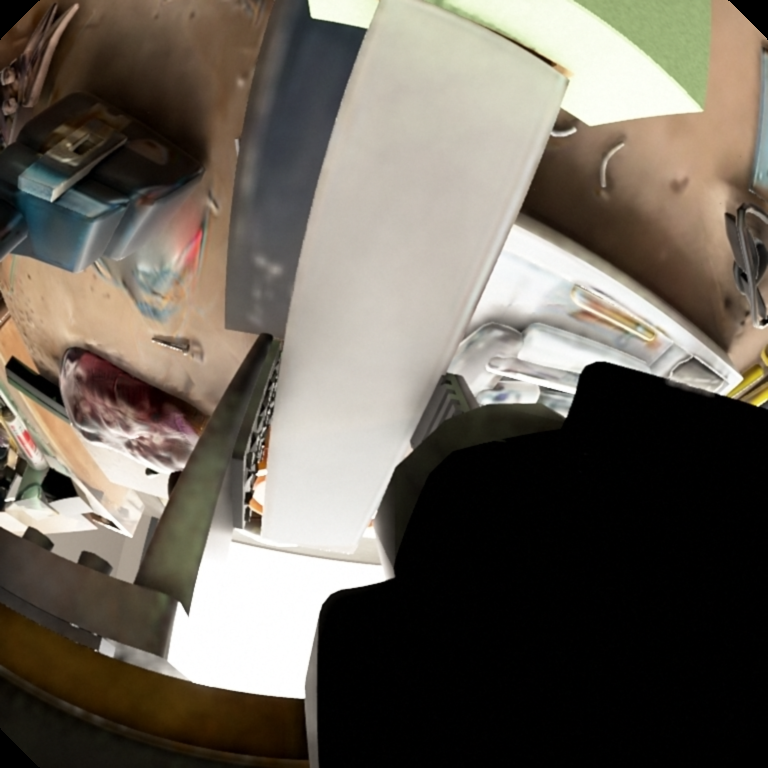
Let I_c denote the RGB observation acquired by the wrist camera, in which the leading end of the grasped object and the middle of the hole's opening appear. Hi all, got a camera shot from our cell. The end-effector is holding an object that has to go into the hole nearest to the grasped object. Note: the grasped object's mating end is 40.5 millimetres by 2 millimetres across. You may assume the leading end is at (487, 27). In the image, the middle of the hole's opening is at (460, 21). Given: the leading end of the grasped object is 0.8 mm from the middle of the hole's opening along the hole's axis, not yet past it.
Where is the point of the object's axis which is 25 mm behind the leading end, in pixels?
(448, 134)
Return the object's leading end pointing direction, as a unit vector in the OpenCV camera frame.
[0.28, -0.78, -0.56]
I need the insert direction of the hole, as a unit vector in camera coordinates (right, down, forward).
[0.28, -0.86, -0.43]
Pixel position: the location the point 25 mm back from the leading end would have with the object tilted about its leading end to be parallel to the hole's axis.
(452, 131)
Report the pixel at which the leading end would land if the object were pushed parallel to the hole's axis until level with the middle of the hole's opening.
(488, 24)
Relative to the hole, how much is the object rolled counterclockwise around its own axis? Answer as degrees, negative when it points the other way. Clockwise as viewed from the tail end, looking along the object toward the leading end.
-6
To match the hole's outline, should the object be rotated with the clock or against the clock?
against
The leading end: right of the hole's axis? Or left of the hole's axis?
Right
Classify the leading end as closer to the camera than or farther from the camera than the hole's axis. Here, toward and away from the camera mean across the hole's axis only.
Closer
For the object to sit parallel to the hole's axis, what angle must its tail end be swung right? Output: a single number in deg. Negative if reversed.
+1
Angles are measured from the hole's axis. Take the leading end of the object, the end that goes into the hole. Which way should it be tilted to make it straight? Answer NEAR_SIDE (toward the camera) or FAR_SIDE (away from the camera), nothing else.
FAR_SIDE
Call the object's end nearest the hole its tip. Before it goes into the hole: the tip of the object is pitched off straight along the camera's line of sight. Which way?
Toward the lens
